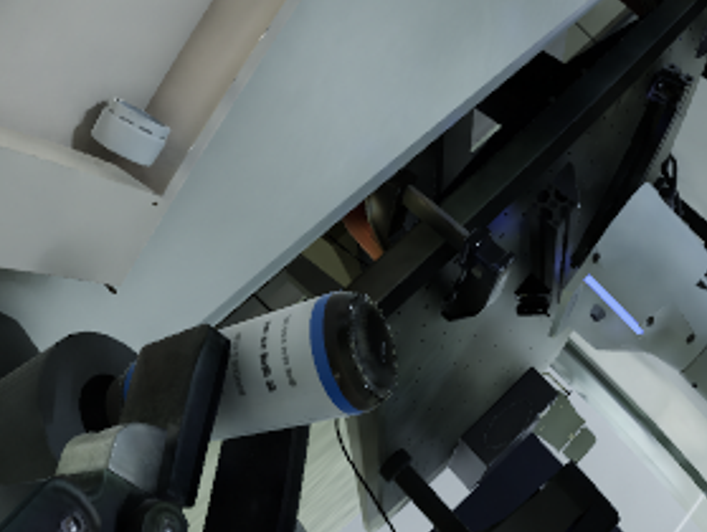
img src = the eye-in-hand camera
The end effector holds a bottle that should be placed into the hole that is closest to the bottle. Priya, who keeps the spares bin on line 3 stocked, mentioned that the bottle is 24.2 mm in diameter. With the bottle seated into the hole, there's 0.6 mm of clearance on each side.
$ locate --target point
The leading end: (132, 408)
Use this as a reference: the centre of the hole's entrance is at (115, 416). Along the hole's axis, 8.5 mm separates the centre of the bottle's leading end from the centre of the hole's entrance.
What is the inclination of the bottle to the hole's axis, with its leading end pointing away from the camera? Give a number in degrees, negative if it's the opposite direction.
+8

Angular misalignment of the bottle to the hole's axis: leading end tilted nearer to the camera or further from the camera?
further

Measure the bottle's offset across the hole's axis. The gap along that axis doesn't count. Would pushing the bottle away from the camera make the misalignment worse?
No

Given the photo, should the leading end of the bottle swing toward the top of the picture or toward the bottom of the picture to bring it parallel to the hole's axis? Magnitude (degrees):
down, 7 degrees

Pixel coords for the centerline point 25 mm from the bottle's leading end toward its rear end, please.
(202, 390)

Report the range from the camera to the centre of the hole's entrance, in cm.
16.8 cm

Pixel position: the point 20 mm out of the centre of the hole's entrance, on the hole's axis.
(168, 392)

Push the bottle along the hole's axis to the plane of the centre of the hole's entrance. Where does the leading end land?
(111, 418)

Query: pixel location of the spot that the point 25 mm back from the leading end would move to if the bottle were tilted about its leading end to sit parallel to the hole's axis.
(204, 374)
